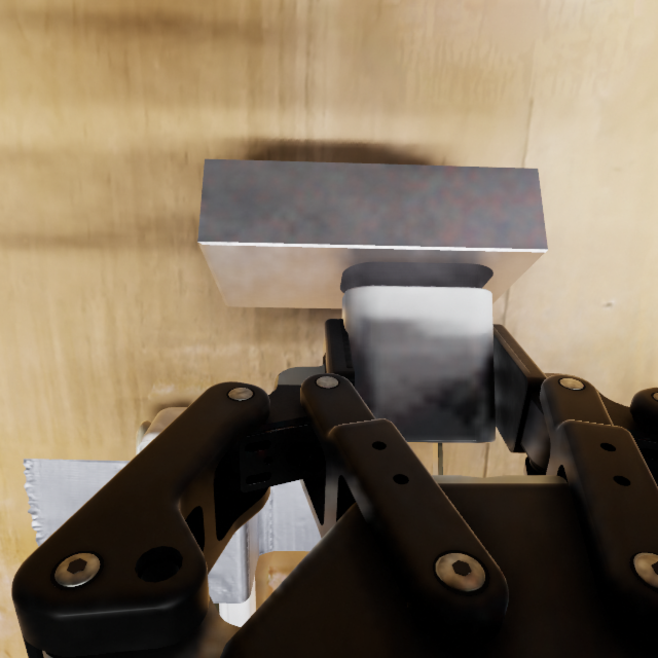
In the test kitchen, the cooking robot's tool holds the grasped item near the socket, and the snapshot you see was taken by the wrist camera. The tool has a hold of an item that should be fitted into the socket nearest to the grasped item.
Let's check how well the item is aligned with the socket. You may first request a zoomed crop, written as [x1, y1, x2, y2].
[230, 170, 520, 460]
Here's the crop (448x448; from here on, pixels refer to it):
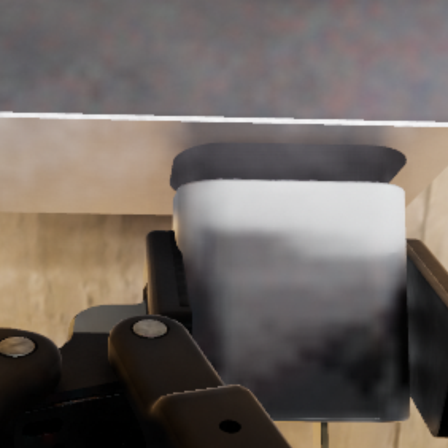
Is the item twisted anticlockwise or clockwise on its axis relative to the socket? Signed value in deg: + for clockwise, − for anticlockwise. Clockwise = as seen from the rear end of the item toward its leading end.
1
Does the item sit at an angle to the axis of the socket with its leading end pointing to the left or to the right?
Right
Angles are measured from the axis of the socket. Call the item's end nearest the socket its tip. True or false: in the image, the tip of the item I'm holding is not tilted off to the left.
True
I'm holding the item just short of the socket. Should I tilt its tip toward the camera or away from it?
Away from the camera.
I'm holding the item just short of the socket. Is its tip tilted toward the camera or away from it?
Toward the camera.
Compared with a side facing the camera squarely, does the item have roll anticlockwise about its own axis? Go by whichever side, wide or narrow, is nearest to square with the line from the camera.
No
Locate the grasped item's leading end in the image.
(284, 194)
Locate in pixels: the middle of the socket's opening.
(283, 174)
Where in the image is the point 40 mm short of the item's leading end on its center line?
(286, 405)
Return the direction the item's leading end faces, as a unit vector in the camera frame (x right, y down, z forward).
[0.01, -0.99, 0.12]
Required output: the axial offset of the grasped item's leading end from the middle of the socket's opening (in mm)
4 mm
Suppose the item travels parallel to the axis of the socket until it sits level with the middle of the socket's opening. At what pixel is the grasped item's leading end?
(283, 173)
